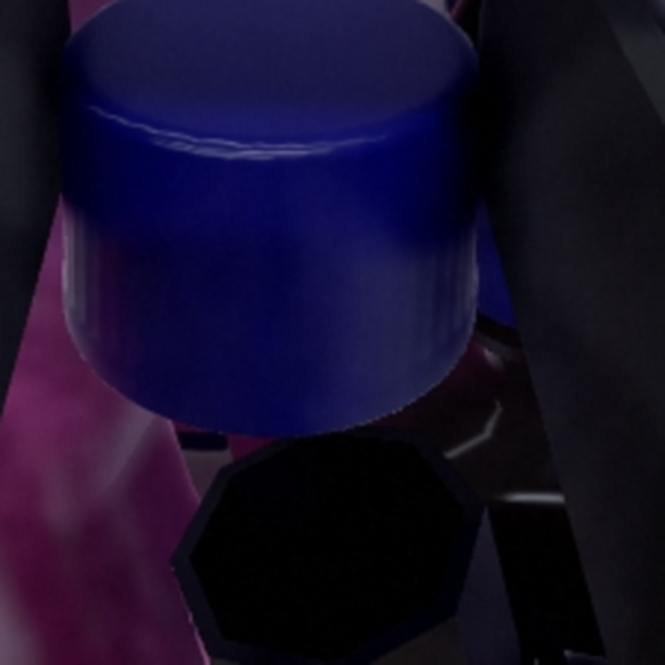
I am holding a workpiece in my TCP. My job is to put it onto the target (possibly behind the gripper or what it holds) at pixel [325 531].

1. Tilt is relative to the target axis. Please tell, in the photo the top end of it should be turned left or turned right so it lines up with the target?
left

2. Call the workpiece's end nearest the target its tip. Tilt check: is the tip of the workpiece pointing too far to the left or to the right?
left

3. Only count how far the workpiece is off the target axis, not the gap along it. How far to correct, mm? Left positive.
1.1 mm

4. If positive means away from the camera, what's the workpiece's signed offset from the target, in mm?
+3.8 mm

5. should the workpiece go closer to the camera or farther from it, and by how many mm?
closer to the camera, 3.8 mm

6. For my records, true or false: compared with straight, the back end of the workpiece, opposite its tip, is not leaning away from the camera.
True

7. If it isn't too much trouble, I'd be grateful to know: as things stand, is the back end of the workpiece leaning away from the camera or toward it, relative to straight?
Toward
